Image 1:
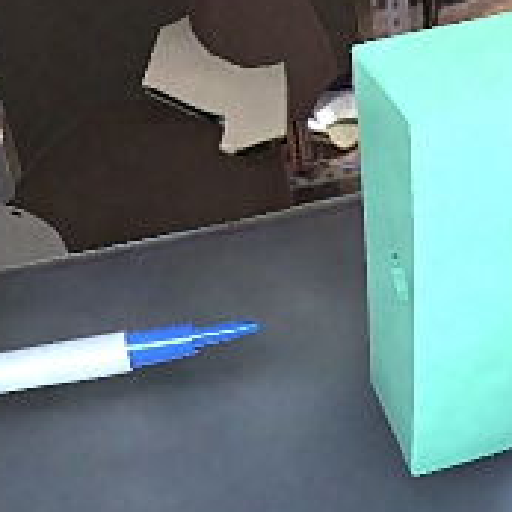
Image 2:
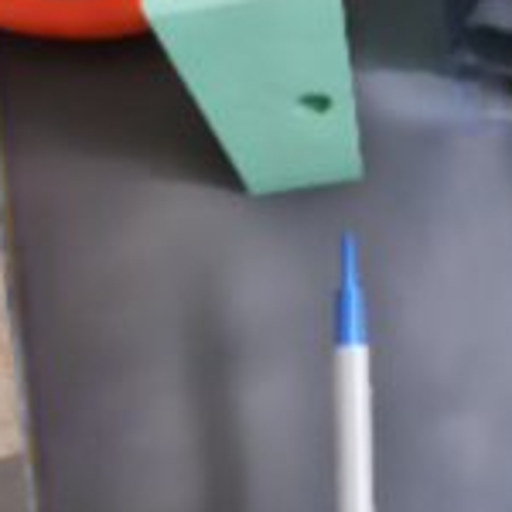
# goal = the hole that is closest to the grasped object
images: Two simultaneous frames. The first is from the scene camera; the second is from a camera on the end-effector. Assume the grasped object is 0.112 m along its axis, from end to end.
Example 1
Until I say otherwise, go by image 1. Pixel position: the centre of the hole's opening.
[399, 277]
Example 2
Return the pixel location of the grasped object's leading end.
[257, 325]
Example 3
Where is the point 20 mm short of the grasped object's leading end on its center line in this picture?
[115, 353]
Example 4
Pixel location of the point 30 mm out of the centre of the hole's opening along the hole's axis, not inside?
[193, 325]
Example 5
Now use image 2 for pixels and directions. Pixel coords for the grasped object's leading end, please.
[346, 233]
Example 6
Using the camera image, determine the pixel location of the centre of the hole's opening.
[310, 105]
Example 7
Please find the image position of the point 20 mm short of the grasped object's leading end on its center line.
[350, 359]
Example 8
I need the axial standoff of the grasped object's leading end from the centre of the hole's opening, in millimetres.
21.5 mm
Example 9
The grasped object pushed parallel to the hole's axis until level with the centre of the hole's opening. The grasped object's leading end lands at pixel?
[328, 102]
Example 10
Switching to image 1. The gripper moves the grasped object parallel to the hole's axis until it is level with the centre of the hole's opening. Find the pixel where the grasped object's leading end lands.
[406, 289]
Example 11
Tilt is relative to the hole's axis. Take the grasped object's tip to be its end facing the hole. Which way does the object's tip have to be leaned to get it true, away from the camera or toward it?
Away
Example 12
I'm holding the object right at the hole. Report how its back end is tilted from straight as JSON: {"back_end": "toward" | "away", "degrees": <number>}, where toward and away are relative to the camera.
{"back_end": "away", "degrees": 8}
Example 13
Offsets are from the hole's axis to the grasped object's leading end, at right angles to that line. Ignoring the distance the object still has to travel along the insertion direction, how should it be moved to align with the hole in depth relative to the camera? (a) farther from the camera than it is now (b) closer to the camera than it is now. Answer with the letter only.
a
